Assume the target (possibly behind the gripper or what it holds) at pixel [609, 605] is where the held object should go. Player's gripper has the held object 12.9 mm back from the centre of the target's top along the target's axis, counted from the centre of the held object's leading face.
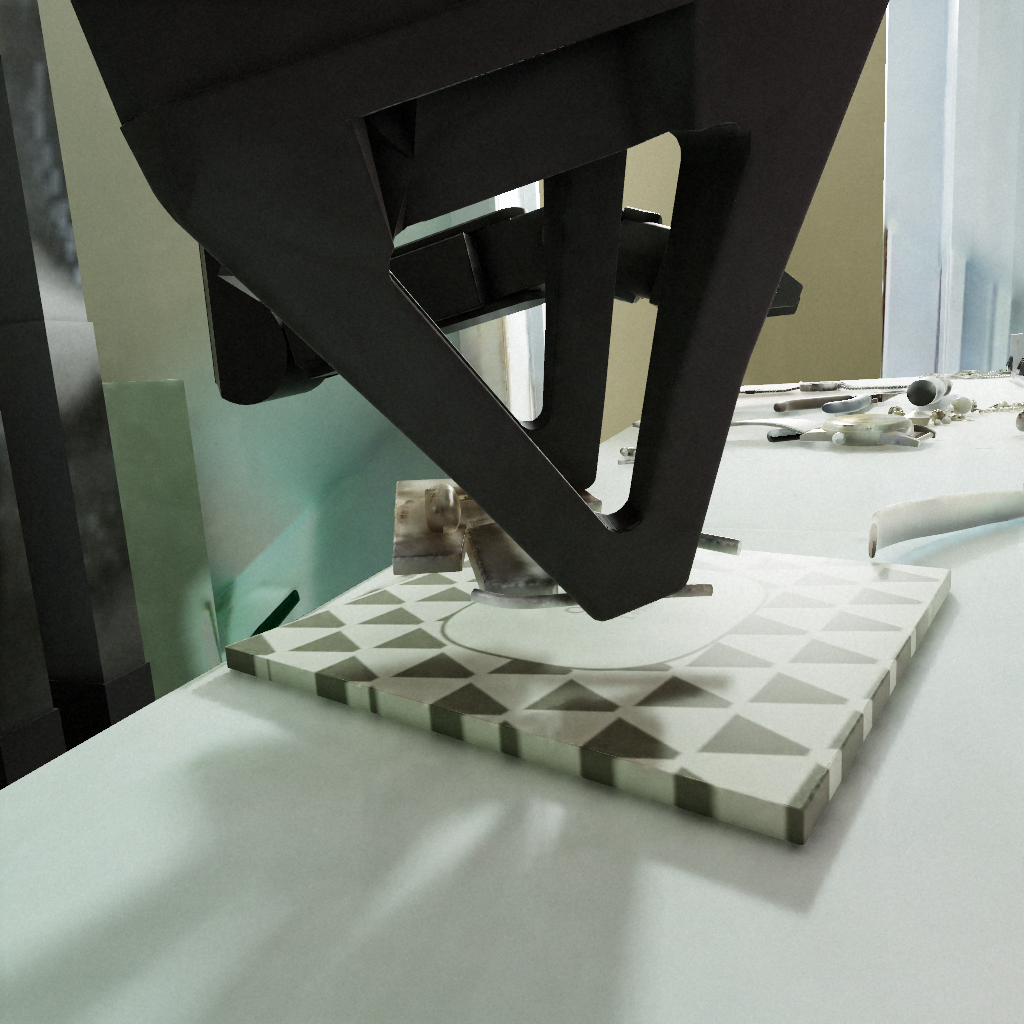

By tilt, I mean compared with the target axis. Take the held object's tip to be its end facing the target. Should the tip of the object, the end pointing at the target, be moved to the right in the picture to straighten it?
Yes
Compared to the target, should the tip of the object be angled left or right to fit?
Right.
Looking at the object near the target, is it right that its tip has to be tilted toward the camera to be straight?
Yes
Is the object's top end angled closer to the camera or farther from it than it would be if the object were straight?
It's angled closer to the camera.
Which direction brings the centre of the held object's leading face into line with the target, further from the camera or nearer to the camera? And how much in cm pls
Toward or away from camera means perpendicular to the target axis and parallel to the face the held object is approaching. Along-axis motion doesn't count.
further, 0.34 cm
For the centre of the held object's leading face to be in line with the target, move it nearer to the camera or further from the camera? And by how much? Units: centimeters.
further, 0.34 cm
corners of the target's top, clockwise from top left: (212, 646), (539, 530), (963, 568), (803, 811)
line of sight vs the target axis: 72°
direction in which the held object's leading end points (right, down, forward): [-0.02, 0.92, 0.40]
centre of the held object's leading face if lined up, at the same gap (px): (606, 533)
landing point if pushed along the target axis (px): (536, 614)
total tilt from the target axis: 14°
